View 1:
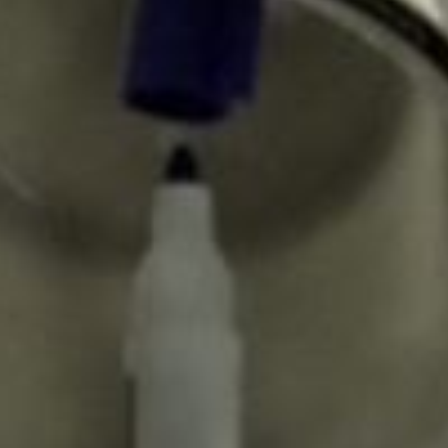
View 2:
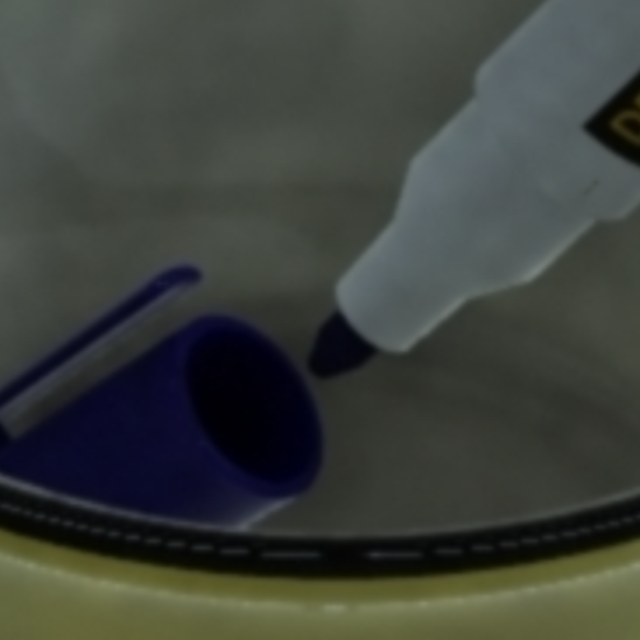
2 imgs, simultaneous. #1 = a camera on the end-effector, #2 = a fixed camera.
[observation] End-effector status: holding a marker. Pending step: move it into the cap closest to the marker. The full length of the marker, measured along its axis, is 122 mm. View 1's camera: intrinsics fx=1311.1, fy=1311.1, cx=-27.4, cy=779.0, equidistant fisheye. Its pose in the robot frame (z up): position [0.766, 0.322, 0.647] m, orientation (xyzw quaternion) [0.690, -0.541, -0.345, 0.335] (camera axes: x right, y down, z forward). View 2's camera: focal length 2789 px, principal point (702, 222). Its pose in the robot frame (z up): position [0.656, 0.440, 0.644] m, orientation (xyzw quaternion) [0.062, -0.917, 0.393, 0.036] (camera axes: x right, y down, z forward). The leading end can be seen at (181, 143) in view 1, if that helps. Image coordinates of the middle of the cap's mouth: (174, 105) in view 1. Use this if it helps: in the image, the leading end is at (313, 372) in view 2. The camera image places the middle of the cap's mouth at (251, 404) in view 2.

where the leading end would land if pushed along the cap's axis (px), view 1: (186, 112)
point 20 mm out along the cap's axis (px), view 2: (440, 287)
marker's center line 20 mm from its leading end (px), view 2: (480, 211)

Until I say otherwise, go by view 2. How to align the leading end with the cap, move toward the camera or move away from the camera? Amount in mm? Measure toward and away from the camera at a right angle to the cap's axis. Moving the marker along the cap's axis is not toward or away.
2.6 mm toward

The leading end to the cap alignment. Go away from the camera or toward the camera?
toward
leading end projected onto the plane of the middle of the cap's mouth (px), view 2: (271, 398)

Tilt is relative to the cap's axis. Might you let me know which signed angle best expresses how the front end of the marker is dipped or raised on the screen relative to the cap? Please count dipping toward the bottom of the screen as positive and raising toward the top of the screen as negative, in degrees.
+10°
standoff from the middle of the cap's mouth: 4.6 mm
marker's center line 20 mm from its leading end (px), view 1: (183, 279)
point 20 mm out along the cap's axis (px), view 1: (154, 243)
